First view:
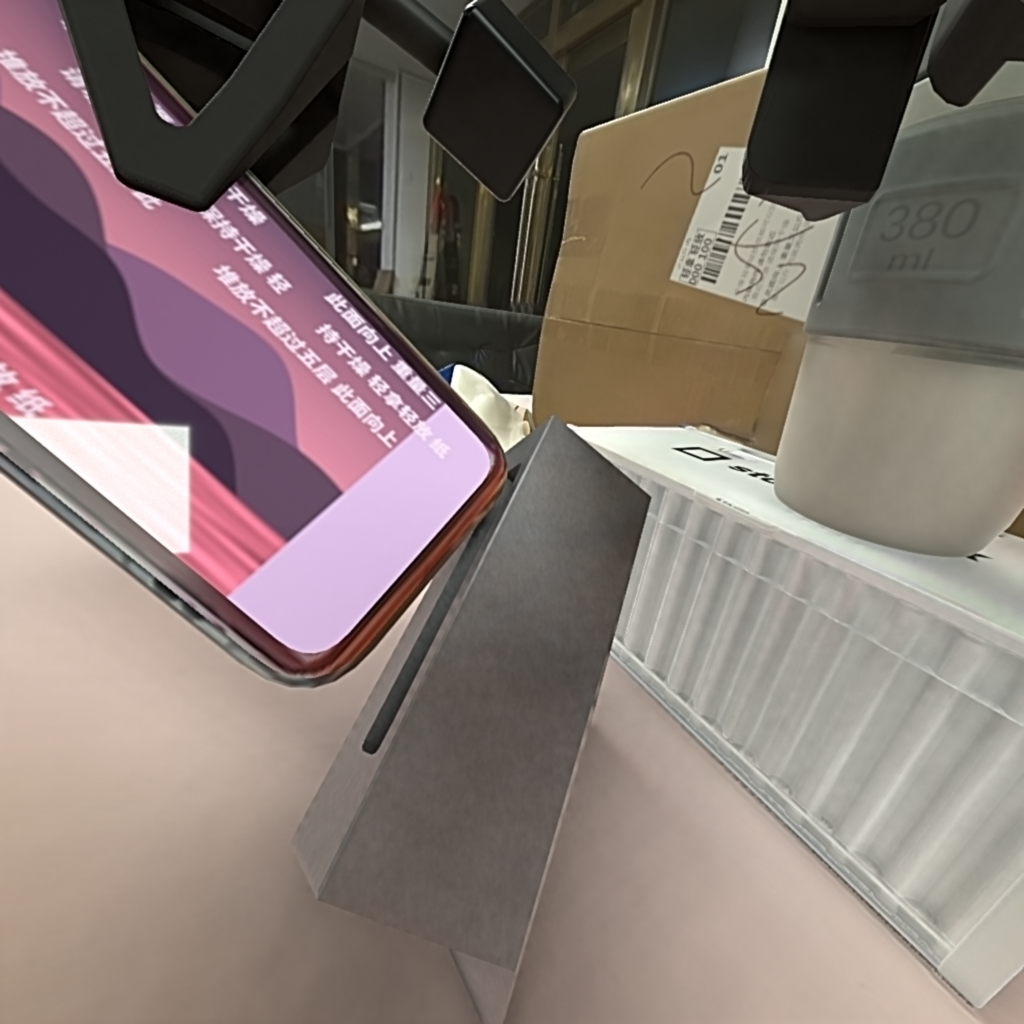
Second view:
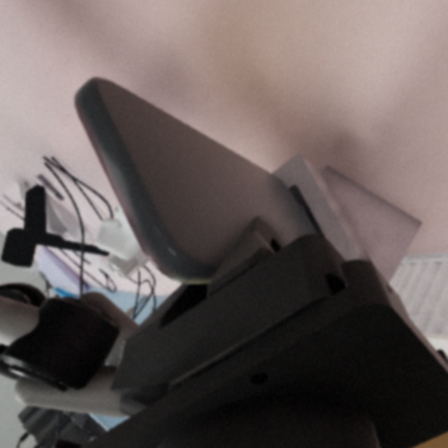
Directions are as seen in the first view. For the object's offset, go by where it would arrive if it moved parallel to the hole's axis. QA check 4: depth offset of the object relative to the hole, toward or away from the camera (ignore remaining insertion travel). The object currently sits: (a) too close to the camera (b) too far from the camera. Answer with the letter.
a
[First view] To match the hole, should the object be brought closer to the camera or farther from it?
Farther
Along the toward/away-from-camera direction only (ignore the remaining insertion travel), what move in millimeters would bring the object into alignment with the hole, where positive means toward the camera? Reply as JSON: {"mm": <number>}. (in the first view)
{"mm": -2.8}
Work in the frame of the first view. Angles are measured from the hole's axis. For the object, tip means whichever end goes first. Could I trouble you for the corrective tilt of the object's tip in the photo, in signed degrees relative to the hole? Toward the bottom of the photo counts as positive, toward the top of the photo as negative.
-10°
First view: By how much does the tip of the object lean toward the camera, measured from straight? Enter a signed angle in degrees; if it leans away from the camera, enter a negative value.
3°
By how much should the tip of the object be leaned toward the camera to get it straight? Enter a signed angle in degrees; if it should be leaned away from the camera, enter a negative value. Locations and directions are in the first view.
-3°
